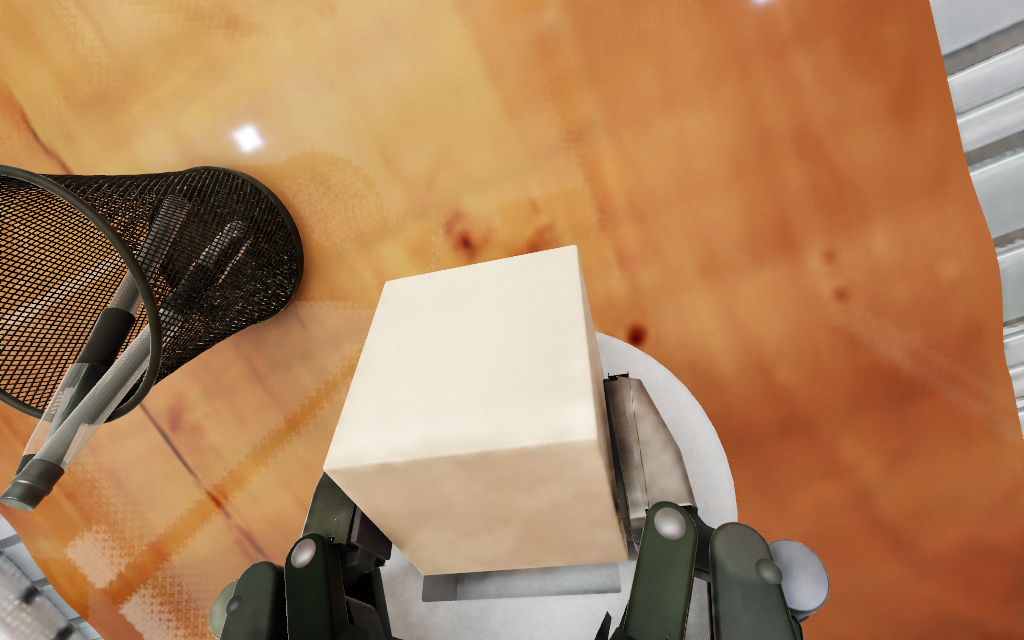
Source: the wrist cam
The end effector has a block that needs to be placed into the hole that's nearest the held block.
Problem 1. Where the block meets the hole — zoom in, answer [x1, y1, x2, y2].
[200, 180, 660, 640]
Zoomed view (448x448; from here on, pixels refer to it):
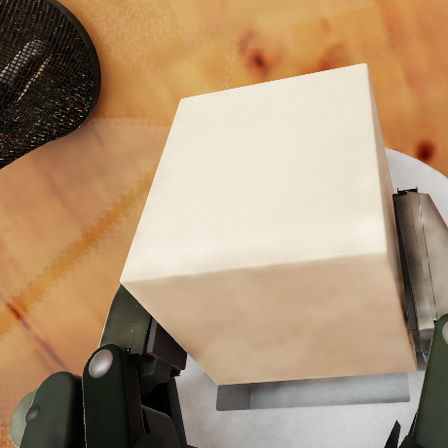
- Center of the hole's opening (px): (308,299)
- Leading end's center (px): (315,278)
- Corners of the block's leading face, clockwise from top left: (243,213), (394,192), (418,372), (216,386)
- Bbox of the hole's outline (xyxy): [215, 204, 410, 411]
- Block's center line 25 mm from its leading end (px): (295,234)
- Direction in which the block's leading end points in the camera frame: [0.25, 0.71, 0.66]
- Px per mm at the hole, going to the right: 2.9

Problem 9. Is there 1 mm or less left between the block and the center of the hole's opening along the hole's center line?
No
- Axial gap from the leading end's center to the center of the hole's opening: 10 mm
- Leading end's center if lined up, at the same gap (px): (301,288)
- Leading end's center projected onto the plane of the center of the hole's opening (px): (321,289)

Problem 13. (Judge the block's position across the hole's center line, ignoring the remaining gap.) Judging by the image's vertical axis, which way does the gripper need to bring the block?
Down

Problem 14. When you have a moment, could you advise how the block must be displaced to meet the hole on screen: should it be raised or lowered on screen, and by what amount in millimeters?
Lowered, 3 mm

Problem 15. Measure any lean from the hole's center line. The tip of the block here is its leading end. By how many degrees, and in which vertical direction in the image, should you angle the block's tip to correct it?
9° up
